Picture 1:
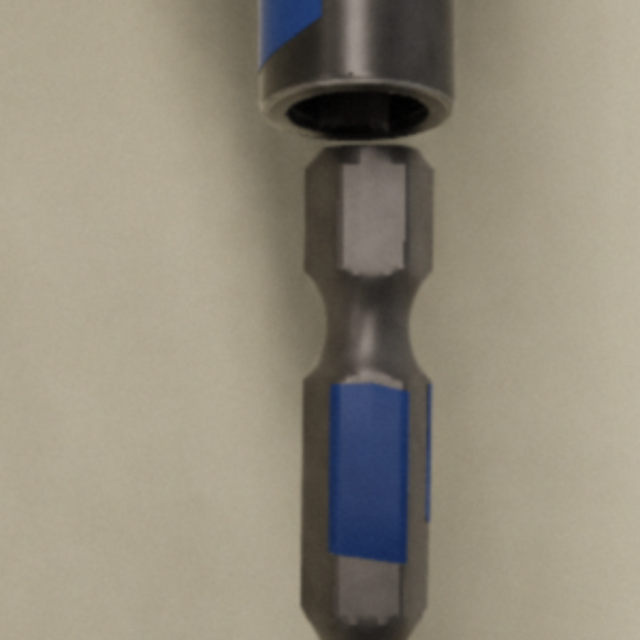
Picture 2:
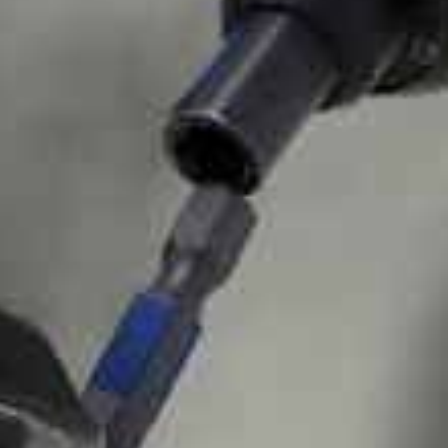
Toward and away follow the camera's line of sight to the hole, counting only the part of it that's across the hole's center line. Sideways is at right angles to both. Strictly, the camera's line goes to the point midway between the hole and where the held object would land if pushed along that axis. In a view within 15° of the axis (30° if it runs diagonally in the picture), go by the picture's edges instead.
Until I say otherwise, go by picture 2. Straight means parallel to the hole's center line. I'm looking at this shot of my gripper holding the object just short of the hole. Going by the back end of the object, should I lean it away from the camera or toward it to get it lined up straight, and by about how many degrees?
Toward the camera, 8°

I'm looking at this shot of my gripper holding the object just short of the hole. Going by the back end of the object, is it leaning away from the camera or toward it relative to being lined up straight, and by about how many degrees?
Away from the camera, 8°

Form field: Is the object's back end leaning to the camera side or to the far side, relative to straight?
The back end leans 8° to the far side.

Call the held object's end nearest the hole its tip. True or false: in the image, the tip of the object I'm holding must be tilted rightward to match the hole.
True

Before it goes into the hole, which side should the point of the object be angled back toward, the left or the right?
It should be angled back toward the right.

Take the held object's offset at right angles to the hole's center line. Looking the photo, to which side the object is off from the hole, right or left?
Right

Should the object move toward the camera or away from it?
toward

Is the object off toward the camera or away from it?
away

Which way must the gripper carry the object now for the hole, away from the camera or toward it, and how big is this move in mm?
Toward the camera, 3.3 mm.
